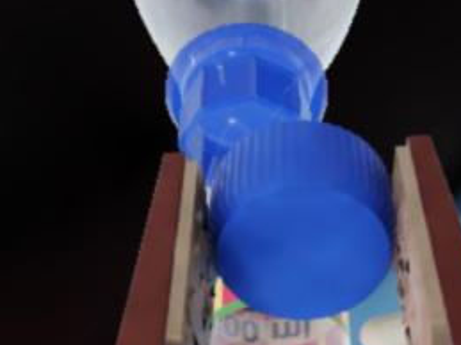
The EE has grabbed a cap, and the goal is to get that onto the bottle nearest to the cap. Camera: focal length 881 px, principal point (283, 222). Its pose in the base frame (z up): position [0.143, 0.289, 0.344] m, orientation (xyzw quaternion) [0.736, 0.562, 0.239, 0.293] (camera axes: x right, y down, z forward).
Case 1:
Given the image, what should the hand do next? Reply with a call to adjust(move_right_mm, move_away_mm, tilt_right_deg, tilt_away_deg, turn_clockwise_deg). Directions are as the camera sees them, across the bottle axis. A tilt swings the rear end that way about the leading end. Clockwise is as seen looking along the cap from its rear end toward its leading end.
adjust(-9.5, 2.1, 1, 7, 0)

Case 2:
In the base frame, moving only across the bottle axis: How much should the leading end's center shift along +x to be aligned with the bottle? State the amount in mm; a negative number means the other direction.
-0.2

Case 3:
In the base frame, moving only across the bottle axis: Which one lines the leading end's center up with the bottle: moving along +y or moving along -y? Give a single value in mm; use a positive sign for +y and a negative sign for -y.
-9.7

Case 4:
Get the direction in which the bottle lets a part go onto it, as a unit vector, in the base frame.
[0.00, 0.00, -1.00]

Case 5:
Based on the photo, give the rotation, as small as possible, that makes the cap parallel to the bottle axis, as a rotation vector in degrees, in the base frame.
[1, 7, 0]

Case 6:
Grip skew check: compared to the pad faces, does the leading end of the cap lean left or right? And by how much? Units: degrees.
0°

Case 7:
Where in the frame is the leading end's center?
(300, 196)

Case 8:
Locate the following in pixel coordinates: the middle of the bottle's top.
(246, 149)

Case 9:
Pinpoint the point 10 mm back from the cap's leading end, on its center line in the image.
(302, 233)

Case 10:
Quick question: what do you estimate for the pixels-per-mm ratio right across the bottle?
5.4

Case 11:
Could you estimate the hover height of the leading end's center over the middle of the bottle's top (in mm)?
15.5
